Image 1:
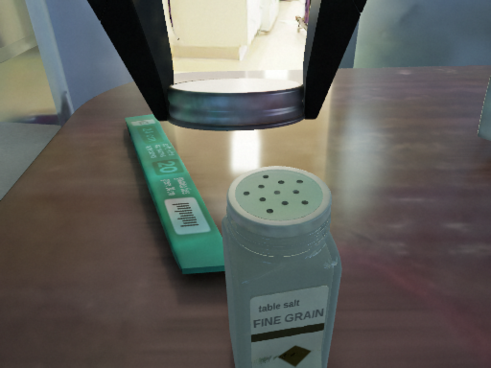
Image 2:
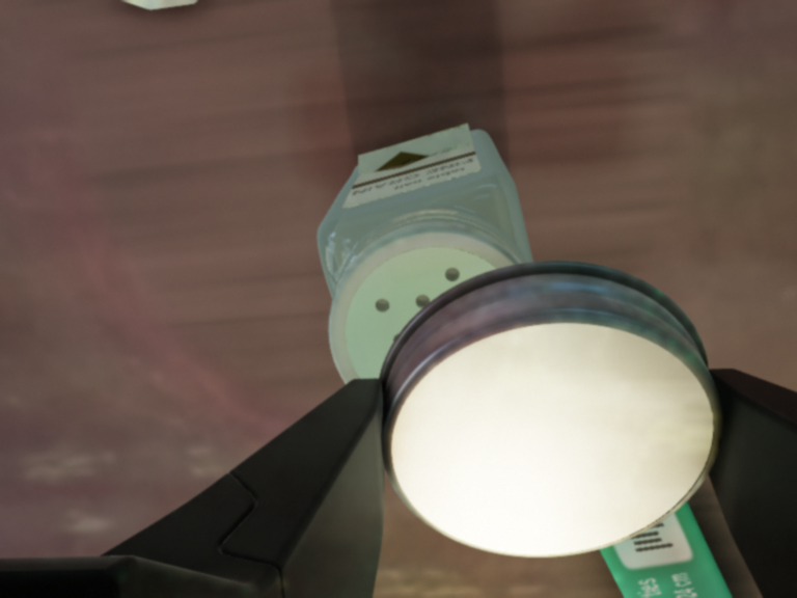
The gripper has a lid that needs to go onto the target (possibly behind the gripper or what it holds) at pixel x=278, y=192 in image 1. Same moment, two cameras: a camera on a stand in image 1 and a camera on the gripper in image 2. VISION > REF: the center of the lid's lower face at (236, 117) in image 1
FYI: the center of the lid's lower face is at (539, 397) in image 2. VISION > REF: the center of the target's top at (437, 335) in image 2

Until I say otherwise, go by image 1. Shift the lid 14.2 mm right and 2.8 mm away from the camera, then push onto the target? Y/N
No. Tilt the lid's back end 14° toward the camera, pivoting on its leading end. Then make that move, and guide it straight on.
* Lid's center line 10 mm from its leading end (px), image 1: (236, 86)
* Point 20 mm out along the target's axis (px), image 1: (279, 145)
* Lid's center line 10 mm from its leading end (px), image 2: (548, 448)
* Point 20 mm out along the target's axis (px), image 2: (437, 383)
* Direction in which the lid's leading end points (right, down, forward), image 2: [0.03, -0.56, 0.83]
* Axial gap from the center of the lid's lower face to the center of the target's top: 31.9 mm
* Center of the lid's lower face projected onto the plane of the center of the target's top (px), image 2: (516, 316)
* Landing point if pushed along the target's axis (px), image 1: (239, 197)
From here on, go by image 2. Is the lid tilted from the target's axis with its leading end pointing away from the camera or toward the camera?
Toward
